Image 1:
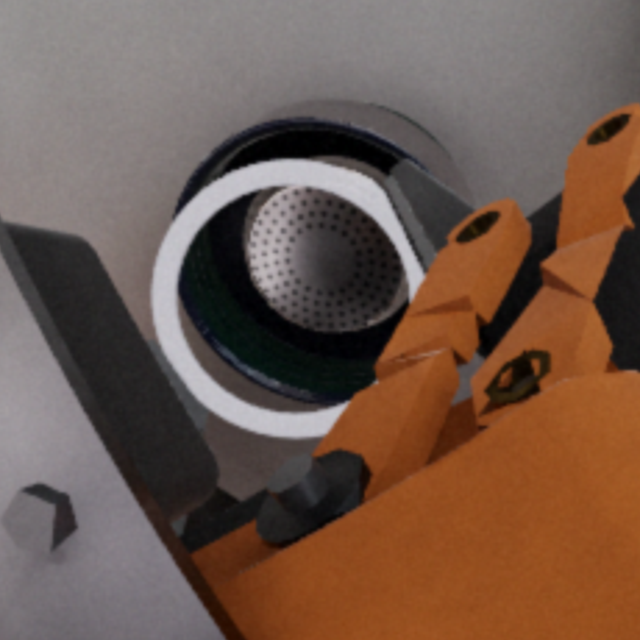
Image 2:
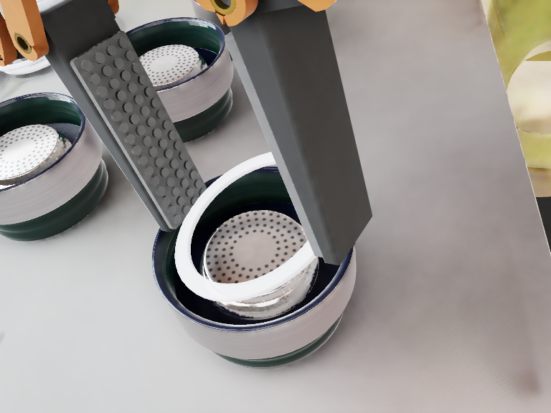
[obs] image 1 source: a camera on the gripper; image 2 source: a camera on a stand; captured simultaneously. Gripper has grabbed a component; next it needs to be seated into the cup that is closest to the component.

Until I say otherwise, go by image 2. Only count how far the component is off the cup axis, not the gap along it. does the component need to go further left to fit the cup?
yes
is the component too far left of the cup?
no
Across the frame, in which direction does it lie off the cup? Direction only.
right
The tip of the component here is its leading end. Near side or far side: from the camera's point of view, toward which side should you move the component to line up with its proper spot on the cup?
Far side
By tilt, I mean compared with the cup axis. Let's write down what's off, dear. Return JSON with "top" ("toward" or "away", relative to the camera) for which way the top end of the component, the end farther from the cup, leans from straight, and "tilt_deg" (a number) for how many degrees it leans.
{"top": "away", "tilt_deg": 7}
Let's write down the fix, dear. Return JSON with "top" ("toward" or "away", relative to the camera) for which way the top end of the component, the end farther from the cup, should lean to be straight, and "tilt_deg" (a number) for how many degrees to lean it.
{"top": "toward", "tilt_deg": 7}
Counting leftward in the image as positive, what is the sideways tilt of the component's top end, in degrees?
17°
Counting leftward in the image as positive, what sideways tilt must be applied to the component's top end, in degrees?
-17°
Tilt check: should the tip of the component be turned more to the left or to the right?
left
